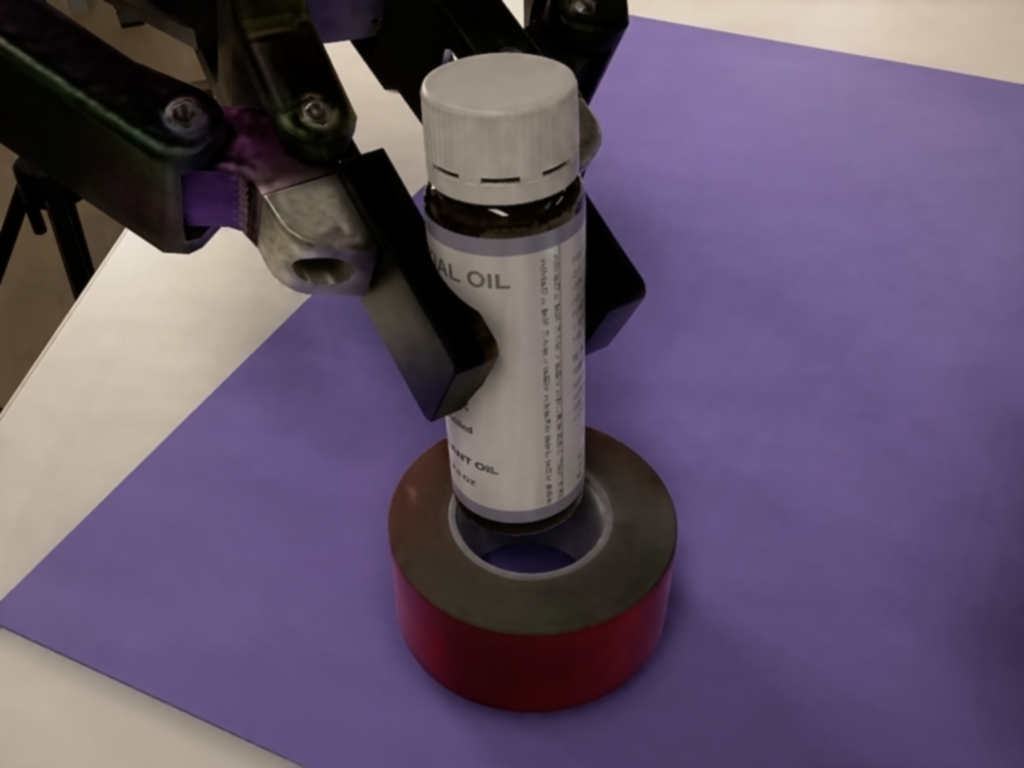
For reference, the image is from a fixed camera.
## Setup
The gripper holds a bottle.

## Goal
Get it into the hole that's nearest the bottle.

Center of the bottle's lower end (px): (518, 491)
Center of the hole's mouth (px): (529, 512)
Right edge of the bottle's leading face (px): (583, 490)
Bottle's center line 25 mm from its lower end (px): (513, 382)
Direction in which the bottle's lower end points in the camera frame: [0.04, 0.79, 0.62]
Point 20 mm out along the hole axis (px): (530, 432)
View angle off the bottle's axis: 46°
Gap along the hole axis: 3 mm
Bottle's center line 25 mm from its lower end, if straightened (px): (519, 388)
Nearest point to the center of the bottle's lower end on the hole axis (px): (529, 503)
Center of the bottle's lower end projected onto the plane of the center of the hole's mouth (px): (518, 501)
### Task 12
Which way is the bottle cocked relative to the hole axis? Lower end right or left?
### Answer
Right
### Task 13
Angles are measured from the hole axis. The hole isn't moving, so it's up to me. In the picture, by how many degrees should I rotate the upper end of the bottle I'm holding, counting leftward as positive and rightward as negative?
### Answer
-2°
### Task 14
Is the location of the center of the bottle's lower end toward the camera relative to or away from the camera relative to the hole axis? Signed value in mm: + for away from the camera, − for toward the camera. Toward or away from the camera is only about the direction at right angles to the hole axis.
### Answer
3
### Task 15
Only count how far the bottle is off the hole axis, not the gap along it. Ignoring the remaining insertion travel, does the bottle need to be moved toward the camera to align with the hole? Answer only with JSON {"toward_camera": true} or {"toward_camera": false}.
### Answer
{"toward_camera": true}
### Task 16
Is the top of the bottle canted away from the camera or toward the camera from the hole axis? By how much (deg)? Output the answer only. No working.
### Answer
Away, 4°
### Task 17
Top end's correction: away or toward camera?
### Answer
toward
